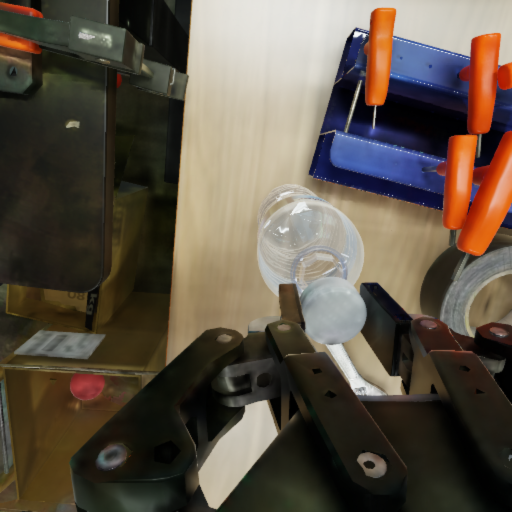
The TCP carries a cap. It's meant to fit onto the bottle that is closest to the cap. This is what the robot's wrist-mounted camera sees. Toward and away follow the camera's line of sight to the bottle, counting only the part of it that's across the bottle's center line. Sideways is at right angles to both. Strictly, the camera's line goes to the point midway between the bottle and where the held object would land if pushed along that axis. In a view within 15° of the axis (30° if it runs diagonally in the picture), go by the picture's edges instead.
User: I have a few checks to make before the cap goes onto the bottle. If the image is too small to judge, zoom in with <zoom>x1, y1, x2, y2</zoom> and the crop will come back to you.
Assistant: <zoom>260, 230, 380, 350</zoom>
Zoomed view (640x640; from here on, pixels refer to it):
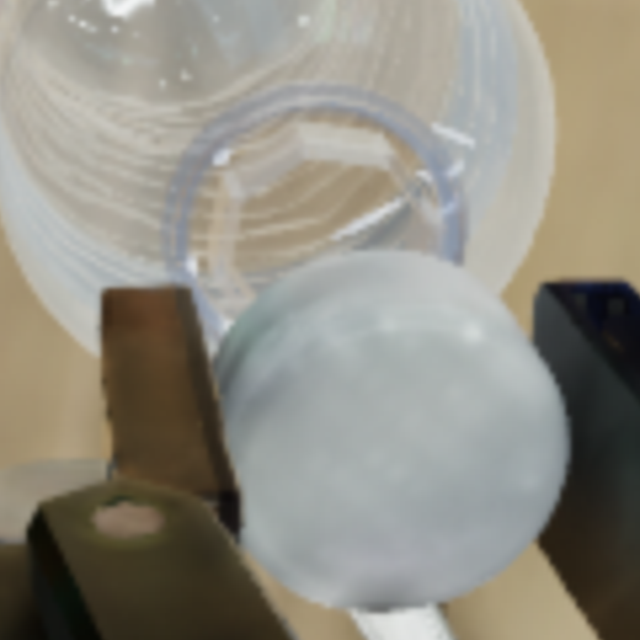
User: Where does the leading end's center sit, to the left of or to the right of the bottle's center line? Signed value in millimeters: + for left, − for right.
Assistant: 2.0
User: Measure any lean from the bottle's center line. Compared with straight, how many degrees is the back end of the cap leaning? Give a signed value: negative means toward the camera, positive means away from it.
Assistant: +8°
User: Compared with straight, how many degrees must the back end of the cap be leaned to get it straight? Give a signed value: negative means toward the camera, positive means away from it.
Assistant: -8°
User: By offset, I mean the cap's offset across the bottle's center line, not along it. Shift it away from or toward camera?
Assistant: Toward
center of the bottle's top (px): (329, 254)
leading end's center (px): (366, 401)
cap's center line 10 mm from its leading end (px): (393, 469)
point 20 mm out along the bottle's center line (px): (364, 333)
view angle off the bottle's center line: 21°
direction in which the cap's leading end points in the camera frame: [-0.03, -0.40, 0.92]
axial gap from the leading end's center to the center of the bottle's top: 28.8 mm
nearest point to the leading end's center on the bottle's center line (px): (382, 373)
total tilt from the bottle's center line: 8°
